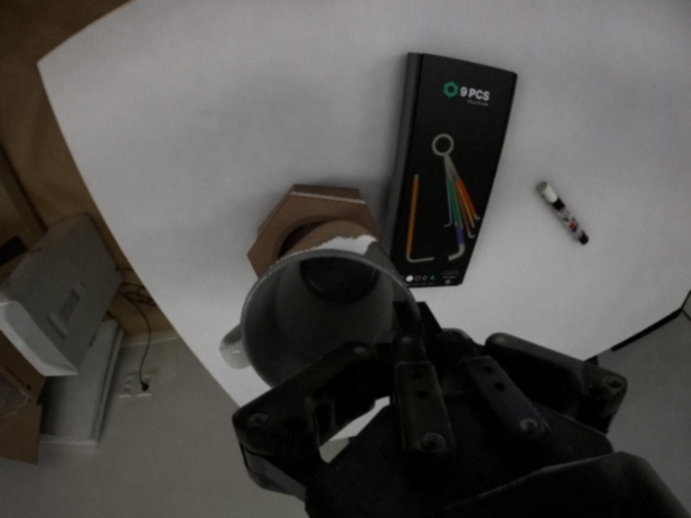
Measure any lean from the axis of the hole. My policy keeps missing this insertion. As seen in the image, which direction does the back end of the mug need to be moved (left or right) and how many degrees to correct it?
Right, 3.6 degrees
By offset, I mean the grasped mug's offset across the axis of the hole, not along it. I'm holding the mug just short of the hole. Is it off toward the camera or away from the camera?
It's off toward the camera.
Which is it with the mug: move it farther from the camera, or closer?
Move it farther from the camera, 5.1 mm.
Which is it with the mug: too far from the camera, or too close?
Too close to the camera, 5.1 mm.
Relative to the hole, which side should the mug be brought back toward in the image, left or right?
Left
